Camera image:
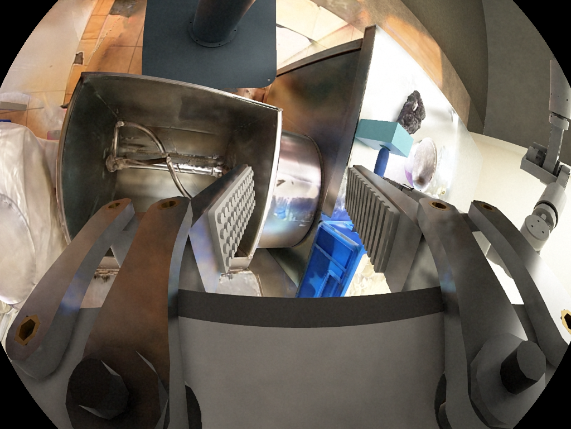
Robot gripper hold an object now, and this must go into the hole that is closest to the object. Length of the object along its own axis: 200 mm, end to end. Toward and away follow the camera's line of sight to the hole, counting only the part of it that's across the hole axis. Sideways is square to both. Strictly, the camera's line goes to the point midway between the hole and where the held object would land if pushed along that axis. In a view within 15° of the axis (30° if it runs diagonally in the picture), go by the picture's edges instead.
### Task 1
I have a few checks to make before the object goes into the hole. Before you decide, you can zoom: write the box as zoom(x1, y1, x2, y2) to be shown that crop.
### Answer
zoom(350, 110, 450, 210)
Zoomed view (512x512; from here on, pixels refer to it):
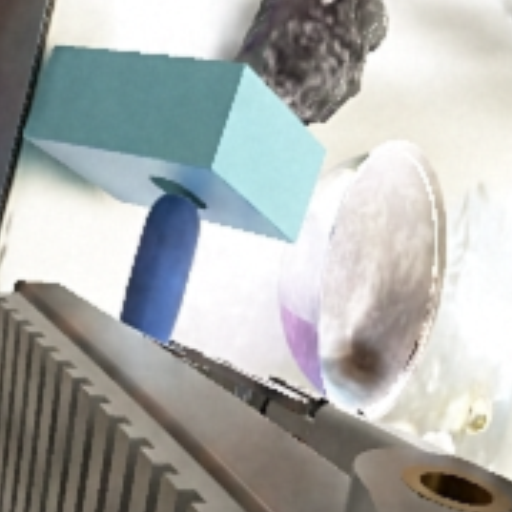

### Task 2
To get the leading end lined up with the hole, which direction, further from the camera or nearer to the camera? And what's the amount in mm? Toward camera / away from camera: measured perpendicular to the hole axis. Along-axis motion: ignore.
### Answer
Can't tell exactly from this view: somewhere between 14.0 mm nearer and 10.0 mm further. I'd look again from closer, or from another side.

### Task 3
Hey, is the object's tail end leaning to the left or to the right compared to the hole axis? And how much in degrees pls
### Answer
Right, 5°

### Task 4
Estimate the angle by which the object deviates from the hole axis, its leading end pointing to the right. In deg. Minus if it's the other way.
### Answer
-5

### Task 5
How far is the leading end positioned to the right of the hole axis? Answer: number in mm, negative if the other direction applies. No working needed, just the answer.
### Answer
1.4

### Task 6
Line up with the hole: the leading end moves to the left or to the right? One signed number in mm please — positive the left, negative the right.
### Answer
1.4

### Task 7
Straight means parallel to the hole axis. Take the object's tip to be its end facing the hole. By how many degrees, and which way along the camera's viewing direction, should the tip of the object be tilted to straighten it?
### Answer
6° away from the camera

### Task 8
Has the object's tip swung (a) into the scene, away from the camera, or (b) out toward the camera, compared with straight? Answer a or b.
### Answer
b
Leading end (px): (181, 196)
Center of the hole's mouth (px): (179, 192)
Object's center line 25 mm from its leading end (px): (166, 251)
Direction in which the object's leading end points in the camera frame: [0.23, -0.93, -0.29]
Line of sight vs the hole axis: 77°
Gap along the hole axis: 1.6 mm
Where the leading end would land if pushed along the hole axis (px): (182, 193)
